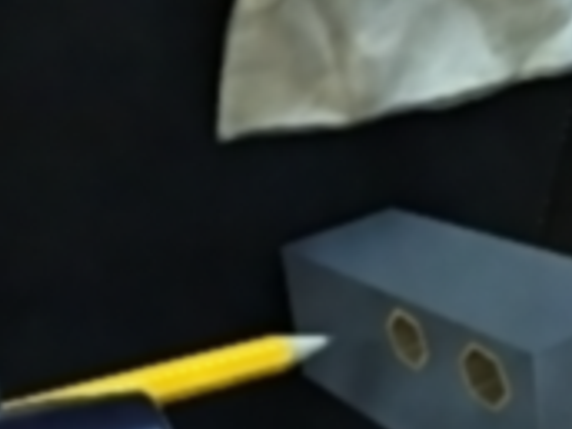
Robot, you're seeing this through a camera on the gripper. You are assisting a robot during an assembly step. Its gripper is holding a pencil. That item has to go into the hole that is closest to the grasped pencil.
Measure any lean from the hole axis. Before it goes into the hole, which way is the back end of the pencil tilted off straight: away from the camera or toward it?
The back end is tilted 6° toward the camera.
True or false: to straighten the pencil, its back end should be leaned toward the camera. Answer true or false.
false
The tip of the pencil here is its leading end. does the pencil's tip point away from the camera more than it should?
yes
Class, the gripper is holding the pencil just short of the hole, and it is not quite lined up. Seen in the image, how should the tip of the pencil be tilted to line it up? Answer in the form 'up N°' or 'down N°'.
up 6°
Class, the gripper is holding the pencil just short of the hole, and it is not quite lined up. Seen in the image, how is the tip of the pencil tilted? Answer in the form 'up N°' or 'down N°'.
down 6°
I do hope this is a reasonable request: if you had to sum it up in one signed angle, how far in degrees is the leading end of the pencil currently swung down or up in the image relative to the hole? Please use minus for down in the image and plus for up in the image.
-6°
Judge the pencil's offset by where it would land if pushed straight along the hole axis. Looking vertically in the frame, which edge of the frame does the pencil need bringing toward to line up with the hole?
The bottom edge
